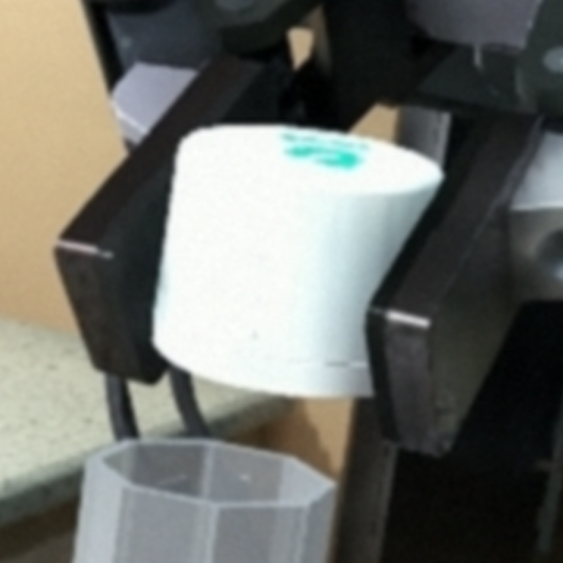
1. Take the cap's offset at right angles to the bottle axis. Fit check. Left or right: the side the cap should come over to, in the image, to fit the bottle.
Left
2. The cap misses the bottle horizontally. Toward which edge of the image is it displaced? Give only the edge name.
right
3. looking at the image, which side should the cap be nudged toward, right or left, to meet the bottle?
left
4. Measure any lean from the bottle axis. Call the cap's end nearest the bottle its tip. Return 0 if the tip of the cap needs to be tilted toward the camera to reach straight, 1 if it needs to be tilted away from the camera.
0
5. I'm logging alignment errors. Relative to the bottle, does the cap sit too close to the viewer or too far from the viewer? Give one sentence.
It sits too far from the viewer.
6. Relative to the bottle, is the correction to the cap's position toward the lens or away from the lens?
Toward the lens
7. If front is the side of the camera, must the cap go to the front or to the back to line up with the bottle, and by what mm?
To the front, 12 mm.
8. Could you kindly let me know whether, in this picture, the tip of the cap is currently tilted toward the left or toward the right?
The tip is tilted toward the right.
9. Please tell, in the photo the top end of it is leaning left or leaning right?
left
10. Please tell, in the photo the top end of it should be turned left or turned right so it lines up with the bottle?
right
